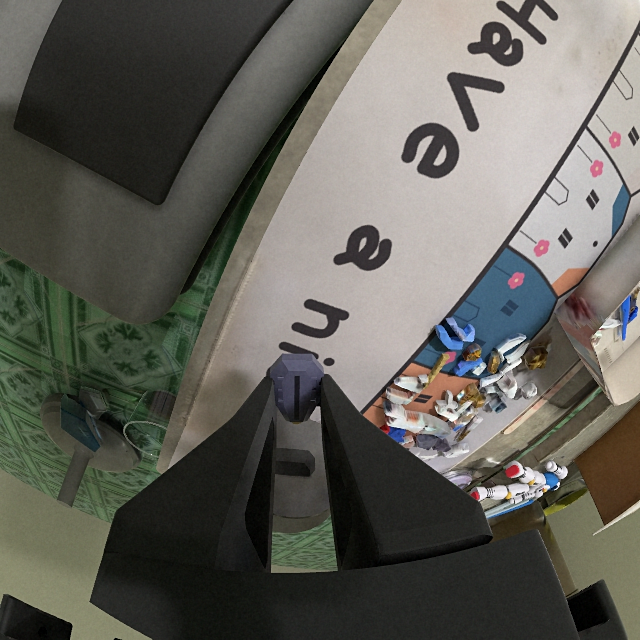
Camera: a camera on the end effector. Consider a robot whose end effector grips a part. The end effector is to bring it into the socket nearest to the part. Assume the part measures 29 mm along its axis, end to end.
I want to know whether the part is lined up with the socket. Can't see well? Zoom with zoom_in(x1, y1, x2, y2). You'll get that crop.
zoom_in(190, 320, 440, 570)
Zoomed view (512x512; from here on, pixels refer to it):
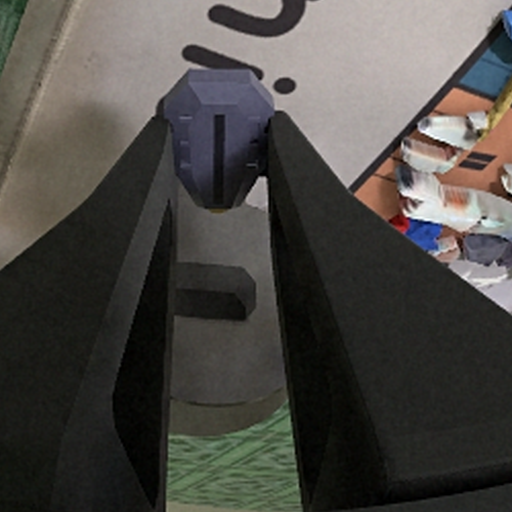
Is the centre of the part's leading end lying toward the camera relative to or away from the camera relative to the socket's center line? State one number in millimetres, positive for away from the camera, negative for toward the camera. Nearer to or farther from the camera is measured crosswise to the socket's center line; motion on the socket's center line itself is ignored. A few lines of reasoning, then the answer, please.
Leading end at [218, 204], socket at [210, 291]
Gap along the axis ≈ 42.9 mm
Pushed straight in, it lands at [191, 309]
Its miss has a component of 22.6 px toward the camera
Scale that way ≈ 3.61 px/mm
Offset = 22.6 / 3.61 = 6.3 mm
=> -6.3
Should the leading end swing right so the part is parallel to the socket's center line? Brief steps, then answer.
Leading end at [218, 204]
20 mm back along its center line: [219, 118]
If it were straight, that would be at [236, 133]
The difference has a component of 21.1 px left
At about 6.07 px/mm, that's 21.1 / 6.07 = 3.5 mm
Its tail end leans asin(3.5 / 20) = 10° that way, so its leading end points right
=> no
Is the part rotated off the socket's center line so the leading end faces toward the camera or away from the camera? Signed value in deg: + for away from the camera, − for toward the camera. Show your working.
Leading end at [218, 204]
20 mm back along its center line: [219, 118]
If it were straight, that would be at [236, 133]
The difference has a component of 11.1 px away from the camera
At about 4.36 px/mm, that's 11.1 / 4.36 = 2.5 mm
Its tail end leans asin(2.5 / 20) = 7° that way, so its leading end points toward the camera
=> -7
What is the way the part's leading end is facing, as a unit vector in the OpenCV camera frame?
[-0.05, 0.89, 0.45]
